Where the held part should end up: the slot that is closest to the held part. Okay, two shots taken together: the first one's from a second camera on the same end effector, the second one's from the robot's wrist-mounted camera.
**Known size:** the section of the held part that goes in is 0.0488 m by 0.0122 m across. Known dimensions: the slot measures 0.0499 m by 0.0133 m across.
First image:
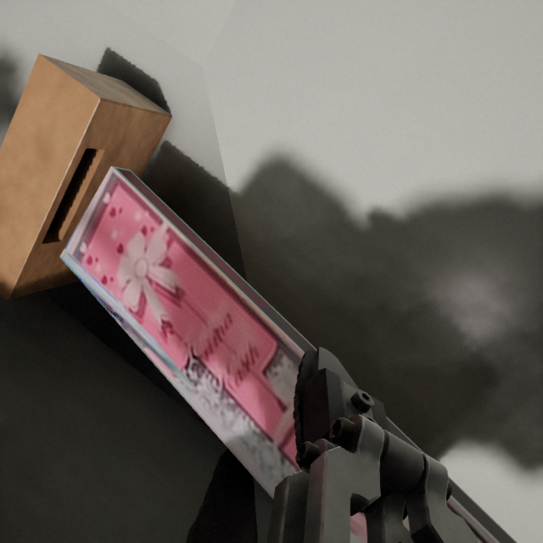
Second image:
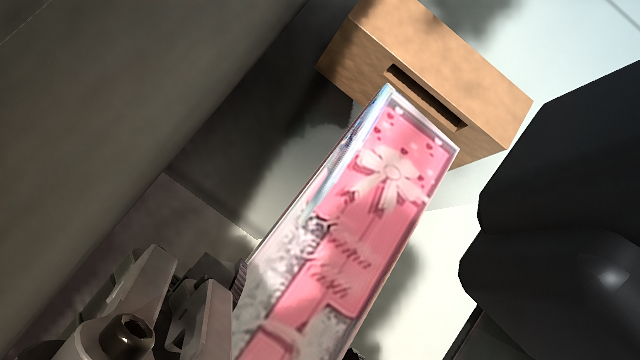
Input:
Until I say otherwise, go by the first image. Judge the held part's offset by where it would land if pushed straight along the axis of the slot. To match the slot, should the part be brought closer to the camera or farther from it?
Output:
Farther
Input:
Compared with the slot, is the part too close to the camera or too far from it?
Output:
Too close
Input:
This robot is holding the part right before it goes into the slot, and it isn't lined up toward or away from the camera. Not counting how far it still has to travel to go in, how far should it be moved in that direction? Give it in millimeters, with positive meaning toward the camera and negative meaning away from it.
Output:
-4.4 mm
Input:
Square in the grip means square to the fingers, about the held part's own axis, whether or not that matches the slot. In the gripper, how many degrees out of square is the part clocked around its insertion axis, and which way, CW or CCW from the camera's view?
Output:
2° CW
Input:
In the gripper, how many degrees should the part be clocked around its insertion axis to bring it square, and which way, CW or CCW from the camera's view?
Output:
2° CCW
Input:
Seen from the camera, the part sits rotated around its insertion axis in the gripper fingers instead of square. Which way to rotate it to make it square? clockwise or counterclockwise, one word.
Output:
counterclockwise
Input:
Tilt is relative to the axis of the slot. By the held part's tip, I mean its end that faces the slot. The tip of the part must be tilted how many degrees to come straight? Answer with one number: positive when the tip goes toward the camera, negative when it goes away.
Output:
+8°
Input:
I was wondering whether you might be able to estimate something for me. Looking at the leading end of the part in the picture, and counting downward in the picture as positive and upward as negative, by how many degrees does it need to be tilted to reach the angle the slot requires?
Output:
+7°
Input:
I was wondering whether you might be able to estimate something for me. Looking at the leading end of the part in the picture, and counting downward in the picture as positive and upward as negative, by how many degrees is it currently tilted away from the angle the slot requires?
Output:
-7°
